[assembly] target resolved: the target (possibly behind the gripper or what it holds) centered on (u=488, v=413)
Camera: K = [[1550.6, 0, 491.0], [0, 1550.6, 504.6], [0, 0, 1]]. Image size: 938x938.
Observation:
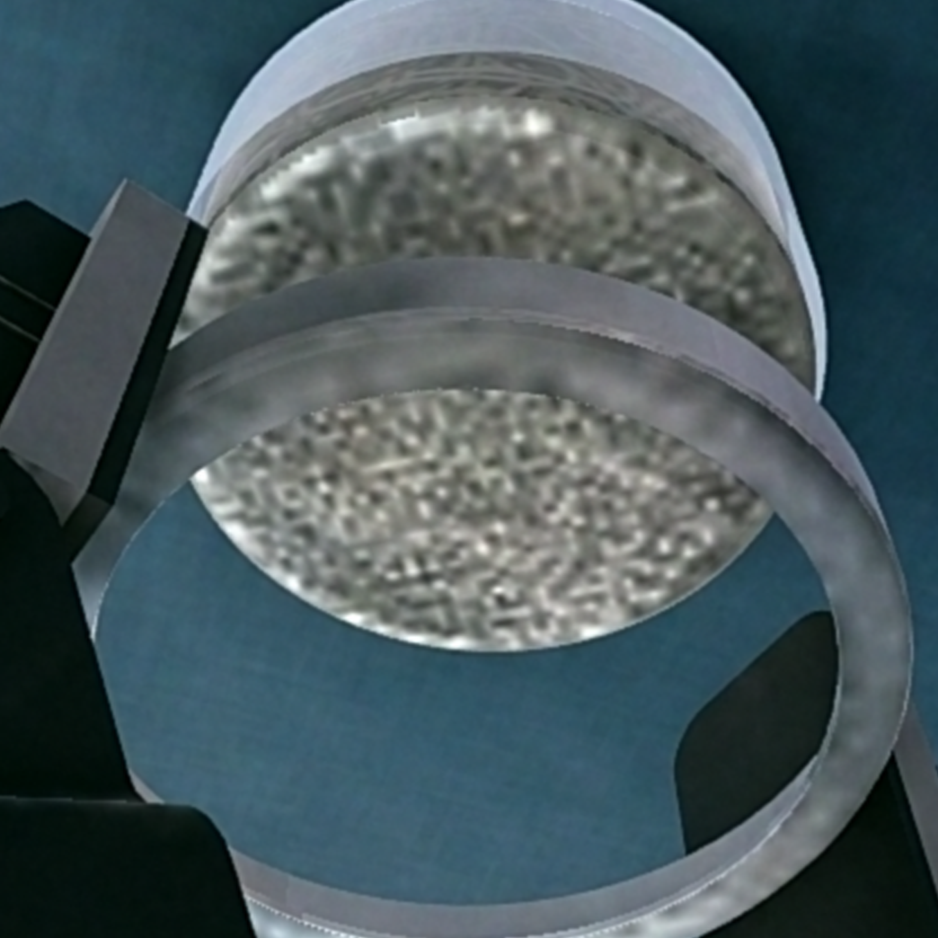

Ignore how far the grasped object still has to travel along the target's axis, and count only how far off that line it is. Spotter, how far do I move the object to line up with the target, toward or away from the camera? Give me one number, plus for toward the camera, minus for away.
+3.9 mm
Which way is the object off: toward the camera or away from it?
Away from the camera, 3.9 mm.
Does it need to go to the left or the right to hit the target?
right
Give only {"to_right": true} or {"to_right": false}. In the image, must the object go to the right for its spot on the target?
{"to_right": true}
